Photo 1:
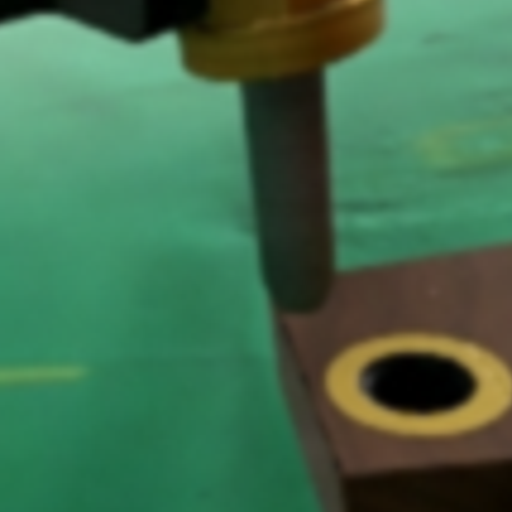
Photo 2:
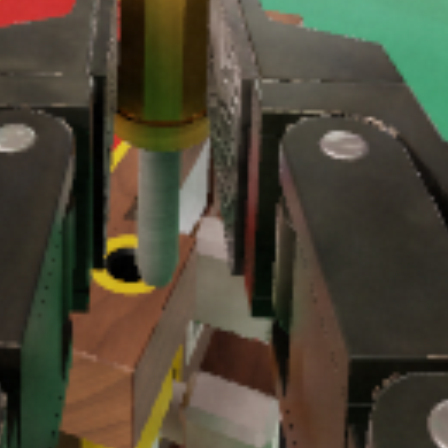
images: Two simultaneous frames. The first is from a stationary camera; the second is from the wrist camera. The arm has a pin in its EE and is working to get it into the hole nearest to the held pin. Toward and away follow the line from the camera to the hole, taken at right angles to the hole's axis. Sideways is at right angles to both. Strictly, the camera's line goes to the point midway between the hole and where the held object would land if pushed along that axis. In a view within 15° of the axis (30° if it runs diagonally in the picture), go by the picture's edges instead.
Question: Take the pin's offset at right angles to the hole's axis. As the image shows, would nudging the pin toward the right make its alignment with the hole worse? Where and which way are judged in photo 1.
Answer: No

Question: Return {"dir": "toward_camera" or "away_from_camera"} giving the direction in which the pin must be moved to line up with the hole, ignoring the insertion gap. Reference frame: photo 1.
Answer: {"dir": "toward_camera"}
